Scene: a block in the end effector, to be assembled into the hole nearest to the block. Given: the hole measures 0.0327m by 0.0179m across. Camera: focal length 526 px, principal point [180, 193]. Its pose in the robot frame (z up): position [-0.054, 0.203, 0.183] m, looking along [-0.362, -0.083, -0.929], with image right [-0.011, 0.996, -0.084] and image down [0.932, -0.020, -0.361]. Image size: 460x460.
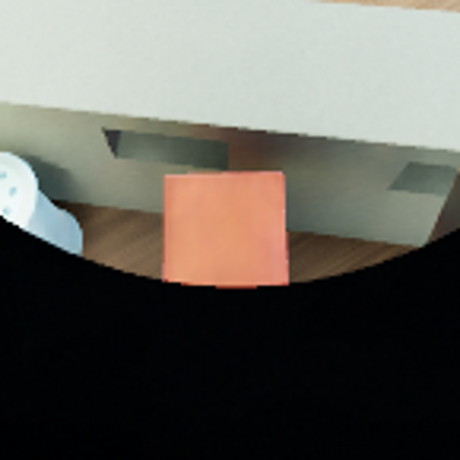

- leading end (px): [223, 178]
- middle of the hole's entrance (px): [167, 150]
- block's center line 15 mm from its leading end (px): [224, 239]
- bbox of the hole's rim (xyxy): [101, 127, 228, 170]
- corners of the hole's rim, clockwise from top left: [101, 127], [228, 141], [227, 170], [114, 157]
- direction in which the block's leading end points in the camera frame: [-0.01, -0.99, 0.17]
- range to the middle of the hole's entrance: 14.1 cm
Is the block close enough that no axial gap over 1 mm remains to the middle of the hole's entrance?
no
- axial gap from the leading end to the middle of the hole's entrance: 8.7 mm
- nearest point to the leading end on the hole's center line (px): [161, 180]
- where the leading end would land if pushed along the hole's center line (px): [227, 146]
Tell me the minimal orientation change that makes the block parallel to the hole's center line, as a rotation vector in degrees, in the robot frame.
[-2, -11, -8]
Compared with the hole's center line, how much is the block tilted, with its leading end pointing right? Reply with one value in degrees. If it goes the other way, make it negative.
-10
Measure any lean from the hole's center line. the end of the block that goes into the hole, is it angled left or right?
left
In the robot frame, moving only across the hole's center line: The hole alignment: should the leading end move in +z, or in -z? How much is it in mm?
-z, 5.9 mm
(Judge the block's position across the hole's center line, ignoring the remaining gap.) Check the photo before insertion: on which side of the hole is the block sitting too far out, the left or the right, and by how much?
The right, 15.4 mm
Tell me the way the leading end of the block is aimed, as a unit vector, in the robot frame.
[-0.98, 0.00, 0.20]
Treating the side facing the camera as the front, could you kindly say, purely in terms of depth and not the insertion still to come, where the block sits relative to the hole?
In front of it
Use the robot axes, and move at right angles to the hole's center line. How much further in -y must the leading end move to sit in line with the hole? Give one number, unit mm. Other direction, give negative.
16.1
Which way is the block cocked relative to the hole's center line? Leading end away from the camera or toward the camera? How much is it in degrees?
toward, 10 degrees
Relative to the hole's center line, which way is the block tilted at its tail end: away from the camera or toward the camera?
away
